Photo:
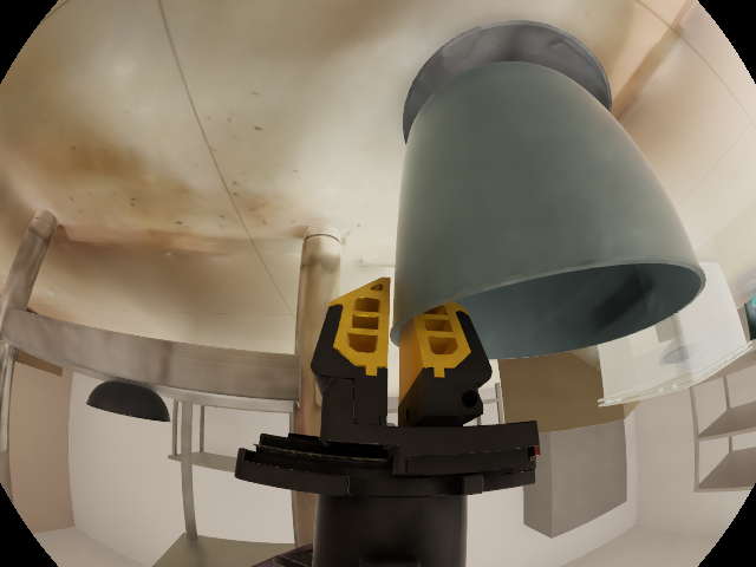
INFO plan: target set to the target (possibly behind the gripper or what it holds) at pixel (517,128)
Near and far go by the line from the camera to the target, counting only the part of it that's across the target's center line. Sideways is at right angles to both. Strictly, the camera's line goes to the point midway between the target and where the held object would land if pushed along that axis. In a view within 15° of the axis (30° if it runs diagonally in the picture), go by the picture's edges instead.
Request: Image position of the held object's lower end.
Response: (507, 147)

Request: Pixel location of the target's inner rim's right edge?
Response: (608, 87)

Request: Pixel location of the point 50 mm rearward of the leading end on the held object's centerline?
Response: (523, 196)

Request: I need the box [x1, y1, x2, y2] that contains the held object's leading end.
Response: [409, 61, 594, 206]

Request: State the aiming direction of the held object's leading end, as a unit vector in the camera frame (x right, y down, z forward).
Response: [0.03, -0.92, 0.39]

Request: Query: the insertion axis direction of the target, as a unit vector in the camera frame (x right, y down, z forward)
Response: [-0.04, -0.90, 0.43]

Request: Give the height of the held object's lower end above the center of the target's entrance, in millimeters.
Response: 7.7 mm

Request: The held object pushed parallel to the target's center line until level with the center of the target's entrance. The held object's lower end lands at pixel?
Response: (503, 142)

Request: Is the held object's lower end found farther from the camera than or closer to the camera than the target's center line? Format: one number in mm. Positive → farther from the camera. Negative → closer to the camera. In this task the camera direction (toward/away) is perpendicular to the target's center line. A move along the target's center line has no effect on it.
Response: 6.1

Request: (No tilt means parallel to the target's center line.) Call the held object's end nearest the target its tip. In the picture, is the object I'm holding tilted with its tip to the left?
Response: No

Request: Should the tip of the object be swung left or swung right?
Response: It should be swung left.

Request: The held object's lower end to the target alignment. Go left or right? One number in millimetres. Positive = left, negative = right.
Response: -15.1

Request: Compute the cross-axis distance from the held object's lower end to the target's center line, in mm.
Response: 16.3 mm

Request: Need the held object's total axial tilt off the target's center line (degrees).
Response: 5°
